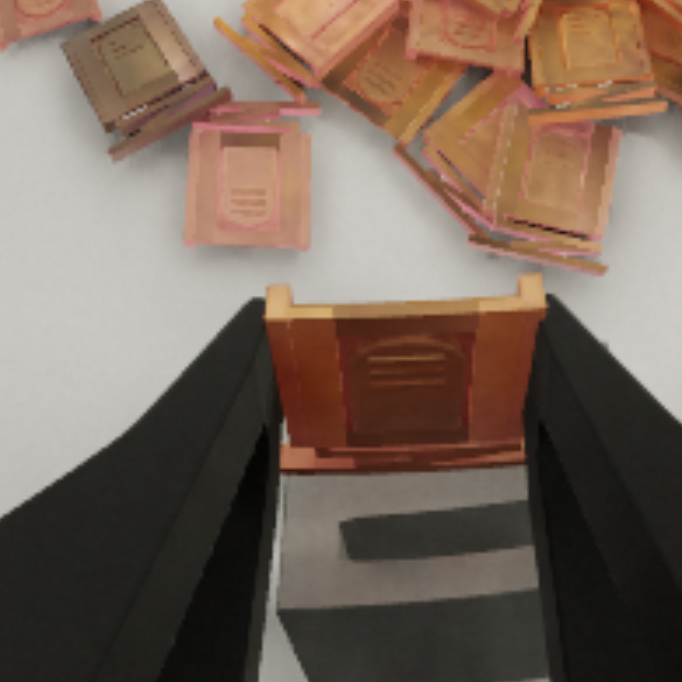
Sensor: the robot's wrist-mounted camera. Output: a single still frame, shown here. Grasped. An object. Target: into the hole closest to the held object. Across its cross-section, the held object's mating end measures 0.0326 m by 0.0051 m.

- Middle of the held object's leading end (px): (407, 460)
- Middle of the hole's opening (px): (466, 530)
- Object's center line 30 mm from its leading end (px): (405, 332)
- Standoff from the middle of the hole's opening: 16.0 mm
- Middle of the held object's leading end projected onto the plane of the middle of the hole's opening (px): (418, 523)

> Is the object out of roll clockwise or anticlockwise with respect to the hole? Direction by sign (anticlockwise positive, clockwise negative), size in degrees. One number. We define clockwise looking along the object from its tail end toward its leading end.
-1

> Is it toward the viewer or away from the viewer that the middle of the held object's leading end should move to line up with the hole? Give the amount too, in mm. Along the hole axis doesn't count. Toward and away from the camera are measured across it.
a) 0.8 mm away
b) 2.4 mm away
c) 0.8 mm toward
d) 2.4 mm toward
d

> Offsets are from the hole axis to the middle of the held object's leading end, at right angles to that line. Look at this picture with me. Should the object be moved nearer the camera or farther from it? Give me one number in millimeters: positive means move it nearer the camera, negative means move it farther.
+2.4 mm

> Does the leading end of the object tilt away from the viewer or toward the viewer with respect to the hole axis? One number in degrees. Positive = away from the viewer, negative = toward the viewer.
10

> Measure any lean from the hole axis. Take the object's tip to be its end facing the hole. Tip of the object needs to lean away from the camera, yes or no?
No

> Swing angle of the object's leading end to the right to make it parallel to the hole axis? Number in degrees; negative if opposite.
5
